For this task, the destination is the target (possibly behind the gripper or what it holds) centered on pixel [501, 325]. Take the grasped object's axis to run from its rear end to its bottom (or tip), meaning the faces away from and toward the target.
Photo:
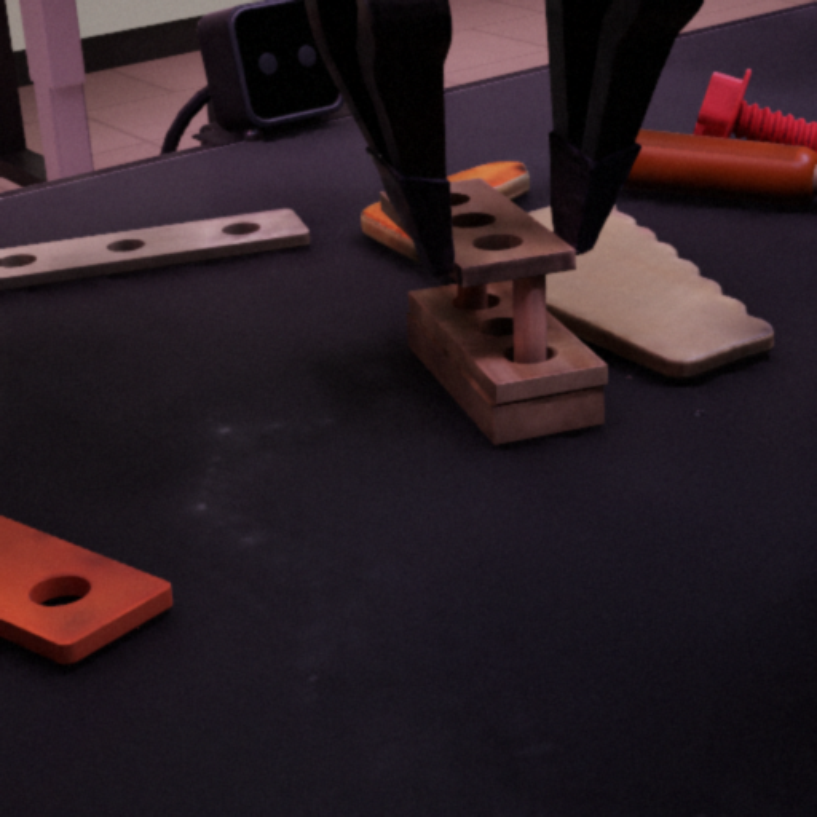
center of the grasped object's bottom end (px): (472, 238)
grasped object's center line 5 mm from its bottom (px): (471, 219)
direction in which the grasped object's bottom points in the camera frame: [0.06, 0.92, 0.39]
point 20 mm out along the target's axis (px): (499, 251)
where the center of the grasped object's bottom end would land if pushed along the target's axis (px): (475, 318)
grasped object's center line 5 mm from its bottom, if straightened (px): (471, 219)

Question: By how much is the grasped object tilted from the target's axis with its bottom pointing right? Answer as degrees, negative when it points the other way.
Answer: 0.5

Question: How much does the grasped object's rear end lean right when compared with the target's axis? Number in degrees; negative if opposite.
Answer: -0.5

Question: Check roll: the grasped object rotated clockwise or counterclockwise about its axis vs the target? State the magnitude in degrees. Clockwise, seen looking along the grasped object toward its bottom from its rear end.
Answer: 0.5 deg clockwise

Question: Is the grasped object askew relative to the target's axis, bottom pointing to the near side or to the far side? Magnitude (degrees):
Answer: 0.8 deg to the near side

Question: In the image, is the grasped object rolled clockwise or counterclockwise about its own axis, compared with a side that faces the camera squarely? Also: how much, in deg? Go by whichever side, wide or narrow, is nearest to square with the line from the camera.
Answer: 17.9 deg counterclockwise

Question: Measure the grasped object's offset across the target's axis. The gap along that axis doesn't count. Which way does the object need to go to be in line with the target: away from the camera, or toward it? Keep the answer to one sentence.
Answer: It needs to go toward the camera.

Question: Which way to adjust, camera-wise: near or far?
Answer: Near.
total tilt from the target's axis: 0.9 deg
